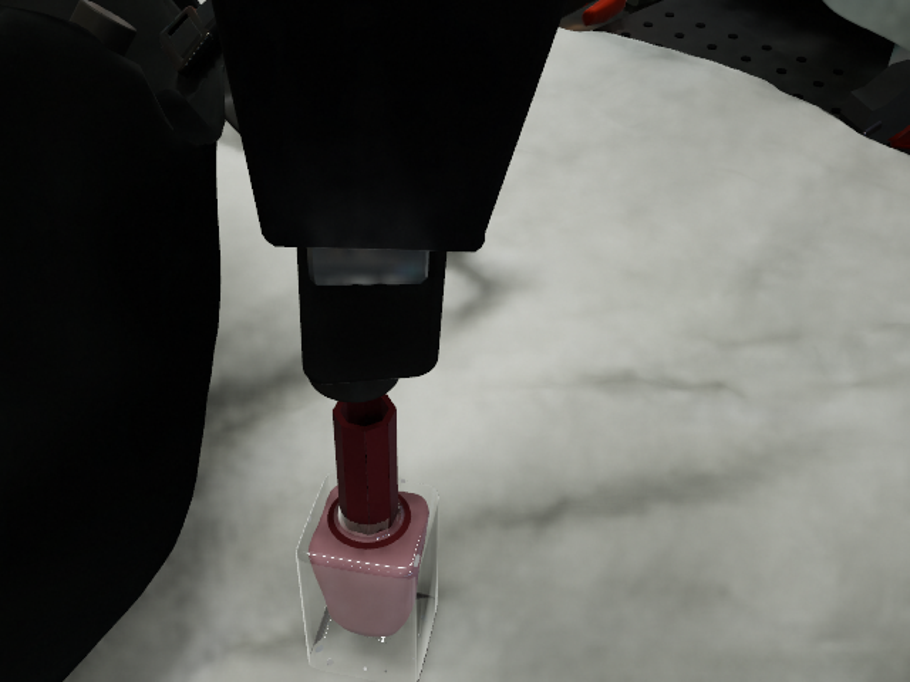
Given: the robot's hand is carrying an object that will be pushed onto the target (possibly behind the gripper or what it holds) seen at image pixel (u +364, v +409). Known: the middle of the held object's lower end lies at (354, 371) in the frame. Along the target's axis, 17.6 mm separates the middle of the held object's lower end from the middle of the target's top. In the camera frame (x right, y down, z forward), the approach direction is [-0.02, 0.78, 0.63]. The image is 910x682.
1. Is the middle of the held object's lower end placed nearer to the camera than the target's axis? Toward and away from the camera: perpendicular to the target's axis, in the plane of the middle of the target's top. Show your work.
Lower end at (354, 371), target at (364, 409)
Gap along the axis ≈ 17.6 mm
Pushed straight on, it lands at (358, 440)
Its miss has a component of 31.0 px nearer to the camera
Scale that way ≈ 3.53 px/mm
Offset = 31.0 / 3.53 = 8.8 mm
=> yes
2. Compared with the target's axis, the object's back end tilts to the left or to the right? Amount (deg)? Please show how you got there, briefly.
Lower end at (354, 371)
10 mm back along its center line: (353, 329)
If it were straight, that would be at (352, 328)
The difference has a component of 1.1 px to the right
At about 5.71 px/mm, that's 1.1 / 5.71 = 0.2 mm
Its back end leans asin(0.2 / 10) = 1° that way, so its lower end points to the left
=> right, 1°
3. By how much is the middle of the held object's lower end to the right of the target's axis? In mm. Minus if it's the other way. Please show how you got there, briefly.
Lower end at (354, 371), target at (364, 409)
Gap along the axis ≈ 17.6 mm
Pushed straight on, it lands at (358, 440)
Its miss has a component of 7.9 px to the left
Scale that way ≈ 5.11 px/mm
Offset = 7.9 / 5.11 = 1.5 mm
=> -1.5
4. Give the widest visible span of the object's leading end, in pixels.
93 px
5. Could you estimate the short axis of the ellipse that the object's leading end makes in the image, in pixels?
62 px
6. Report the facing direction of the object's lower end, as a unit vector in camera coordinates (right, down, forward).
[-0.04, 0.76, 0.65]
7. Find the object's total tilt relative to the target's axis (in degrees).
2°
